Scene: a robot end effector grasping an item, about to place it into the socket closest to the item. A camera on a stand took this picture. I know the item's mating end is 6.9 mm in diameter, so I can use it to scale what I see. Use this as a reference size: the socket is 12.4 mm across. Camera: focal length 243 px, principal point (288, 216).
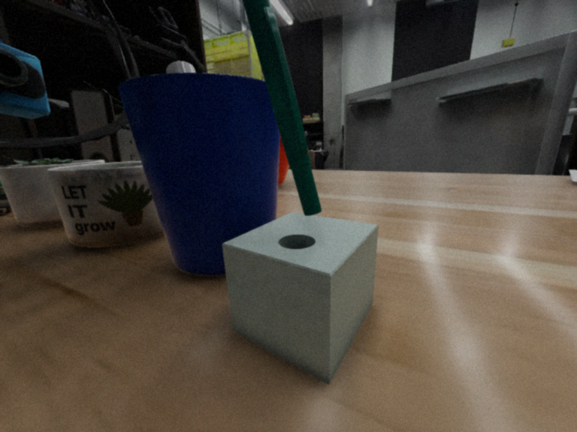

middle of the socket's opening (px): (296, 241)
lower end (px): (313, 213)
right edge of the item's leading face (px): (322, 211)
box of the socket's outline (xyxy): [278, 234, 315, 249]
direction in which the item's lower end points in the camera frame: [0.26, 0.96, 0.12]
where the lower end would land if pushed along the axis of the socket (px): (313, 238)
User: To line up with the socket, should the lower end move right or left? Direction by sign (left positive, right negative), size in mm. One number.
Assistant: 5.7
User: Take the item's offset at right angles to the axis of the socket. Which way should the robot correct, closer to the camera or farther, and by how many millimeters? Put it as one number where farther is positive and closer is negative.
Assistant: -2.3 mm
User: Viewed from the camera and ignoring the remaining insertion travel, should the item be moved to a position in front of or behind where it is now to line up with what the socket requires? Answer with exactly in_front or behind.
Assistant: in_front
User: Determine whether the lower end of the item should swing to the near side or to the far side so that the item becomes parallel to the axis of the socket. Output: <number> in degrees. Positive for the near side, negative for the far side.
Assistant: -9
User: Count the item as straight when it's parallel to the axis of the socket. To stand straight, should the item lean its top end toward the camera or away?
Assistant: toward
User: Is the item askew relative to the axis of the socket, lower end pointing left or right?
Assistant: right
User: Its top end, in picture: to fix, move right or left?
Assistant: right
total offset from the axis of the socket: 6.1 mm
